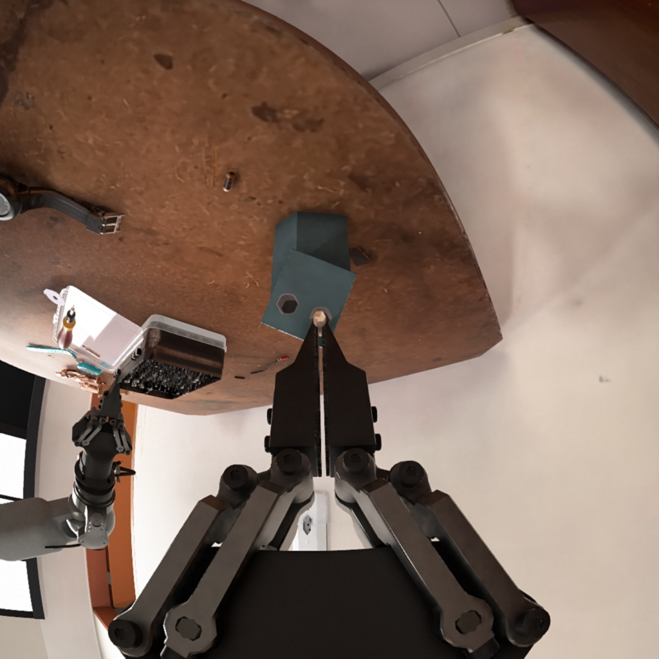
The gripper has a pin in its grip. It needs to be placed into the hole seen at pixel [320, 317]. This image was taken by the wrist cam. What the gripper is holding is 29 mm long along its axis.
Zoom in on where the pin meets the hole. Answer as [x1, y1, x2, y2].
[270, 280, 370, 380]
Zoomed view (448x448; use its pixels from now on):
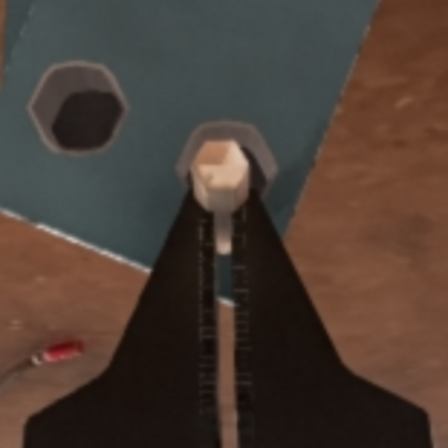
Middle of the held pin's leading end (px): [224, 242]
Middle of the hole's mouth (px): [226, 168]
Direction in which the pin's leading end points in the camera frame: [-0.02, 0.22, 0.97]
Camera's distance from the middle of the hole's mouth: 15.2 cm
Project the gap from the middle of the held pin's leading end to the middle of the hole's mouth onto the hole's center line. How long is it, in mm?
Unclear from nearly end-on: roughly 0 to 11 mm. A side view would help.
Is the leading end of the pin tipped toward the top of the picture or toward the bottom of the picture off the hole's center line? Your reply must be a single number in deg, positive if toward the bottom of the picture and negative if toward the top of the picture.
10
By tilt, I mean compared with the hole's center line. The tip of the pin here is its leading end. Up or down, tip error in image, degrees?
Down 10°
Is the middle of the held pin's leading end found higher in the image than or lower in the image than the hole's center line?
Lower
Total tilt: 10°
